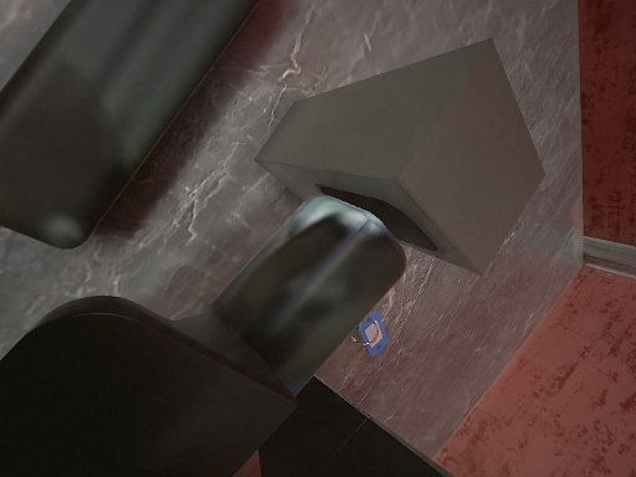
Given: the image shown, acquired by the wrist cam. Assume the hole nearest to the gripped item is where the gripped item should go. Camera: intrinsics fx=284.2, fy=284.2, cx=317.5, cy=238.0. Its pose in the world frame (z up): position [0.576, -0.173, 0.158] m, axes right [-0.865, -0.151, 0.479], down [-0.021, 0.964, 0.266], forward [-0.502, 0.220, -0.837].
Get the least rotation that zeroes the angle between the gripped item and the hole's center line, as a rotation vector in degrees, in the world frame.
[5, -3, 7]

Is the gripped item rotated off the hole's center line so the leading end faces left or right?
Right

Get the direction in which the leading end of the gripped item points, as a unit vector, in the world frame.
[-0.59, -0.80, 0.10]

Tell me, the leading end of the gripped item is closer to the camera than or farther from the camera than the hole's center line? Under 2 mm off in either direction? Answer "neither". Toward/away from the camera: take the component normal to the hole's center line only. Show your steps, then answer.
Leading end at [363, 218], hole at [372, 216]
Gap along the axis ≈ 4.6 mm
Pushed straight in, it lands at [370, 207]
Its miss has a component of 5.9 px closer to the camera
Scale that way ≈ 0.64 px/mm
Offset = 5.9 / 0.64 = 9.2 mm
So: Closer

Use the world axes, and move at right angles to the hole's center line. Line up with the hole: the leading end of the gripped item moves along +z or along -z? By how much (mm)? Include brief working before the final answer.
Move right ≈ 2.3 mm, along [-0.68, 0.38, 0.63]
Move farther from the camera ≈ 9.1 mm, along [-0.55, 0.31, -0.78]
z: 2.3 × 0.63 + 9.1 × -0.78 = -5.6 mm
So: -z, 5.6 mm

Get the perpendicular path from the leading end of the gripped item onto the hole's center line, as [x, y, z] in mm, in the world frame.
[-6.6, 3.7, -5.6]

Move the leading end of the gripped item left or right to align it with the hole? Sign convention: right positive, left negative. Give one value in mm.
2.3

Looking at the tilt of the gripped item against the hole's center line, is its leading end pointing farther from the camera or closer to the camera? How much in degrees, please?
0°

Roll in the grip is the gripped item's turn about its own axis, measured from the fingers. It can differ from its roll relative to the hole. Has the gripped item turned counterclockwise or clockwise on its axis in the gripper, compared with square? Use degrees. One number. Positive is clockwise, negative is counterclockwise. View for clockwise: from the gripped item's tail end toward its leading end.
2

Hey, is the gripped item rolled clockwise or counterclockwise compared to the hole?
Counterclockwise

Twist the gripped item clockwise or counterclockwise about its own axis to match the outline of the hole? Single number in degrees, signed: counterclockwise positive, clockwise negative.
-4
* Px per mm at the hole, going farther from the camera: 0.6
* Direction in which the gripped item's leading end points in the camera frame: [0.67, -0.74, 0.03]
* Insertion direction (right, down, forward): [0.56, -0.83, 0.05]
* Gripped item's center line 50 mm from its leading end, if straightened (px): [282, 340]
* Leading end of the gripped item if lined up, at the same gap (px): [365, 226]
